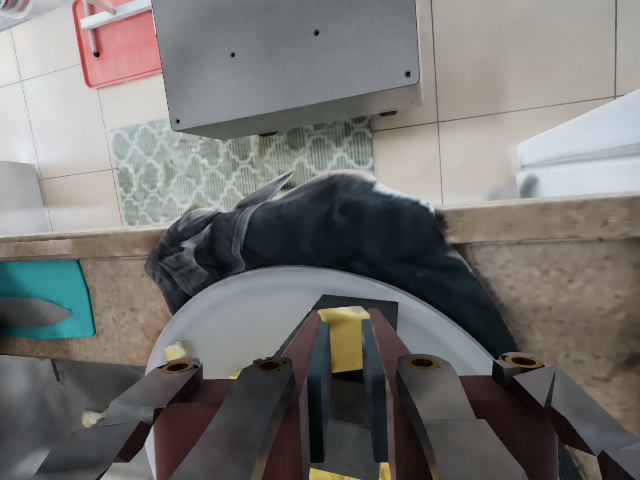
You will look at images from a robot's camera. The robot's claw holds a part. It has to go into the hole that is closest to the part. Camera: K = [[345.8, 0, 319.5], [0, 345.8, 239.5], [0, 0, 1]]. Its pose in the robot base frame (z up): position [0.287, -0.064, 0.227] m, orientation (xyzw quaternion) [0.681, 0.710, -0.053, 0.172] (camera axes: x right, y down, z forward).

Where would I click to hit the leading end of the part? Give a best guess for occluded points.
(344, 362)
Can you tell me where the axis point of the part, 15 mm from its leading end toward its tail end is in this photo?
(344, 324)
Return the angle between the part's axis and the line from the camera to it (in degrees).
62°
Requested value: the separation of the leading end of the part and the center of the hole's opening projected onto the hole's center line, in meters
0.008 m
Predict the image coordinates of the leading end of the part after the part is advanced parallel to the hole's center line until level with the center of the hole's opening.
(344, 383)
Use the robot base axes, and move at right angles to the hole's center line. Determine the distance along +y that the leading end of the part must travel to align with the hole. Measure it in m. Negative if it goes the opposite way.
-0.002
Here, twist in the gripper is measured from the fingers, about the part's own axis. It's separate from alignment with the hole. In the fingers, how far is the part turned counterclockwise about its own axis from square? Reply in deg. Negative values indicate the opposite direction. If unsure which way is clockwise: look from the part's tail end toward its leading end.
16
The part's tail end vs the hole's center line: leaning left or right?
left
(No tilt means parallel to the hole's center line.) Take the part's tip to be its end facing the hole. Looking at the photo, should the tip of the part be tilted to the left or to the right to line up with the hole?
To the left.
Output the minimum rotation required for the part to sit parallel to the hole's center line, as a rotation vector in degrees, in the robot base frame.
[0, 1, -2]
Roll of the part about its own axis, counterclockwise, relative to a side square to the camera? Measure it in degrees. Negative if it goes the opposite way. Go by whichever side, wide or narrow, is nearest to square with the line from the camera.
16
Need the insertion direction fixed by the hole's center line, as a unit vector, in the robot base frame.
[1.00, 0.00, 0.00]
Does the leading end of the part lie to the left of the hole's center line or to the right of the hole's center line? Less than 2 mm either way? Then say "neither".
neither
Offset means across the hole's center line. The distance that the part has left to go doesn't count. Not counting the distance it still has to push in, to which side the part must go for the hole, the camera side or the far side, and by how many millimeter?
To the far side, 11 mm.
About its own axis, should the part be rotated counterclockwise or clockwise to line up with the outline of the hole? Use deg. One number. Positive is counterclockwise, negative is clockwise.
-27
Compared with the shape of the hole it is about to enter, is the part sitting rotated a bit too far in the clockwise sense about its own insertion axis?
No
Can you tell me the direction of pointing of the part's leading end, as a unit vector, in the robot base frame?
[1.00, 0.04, 0.02]
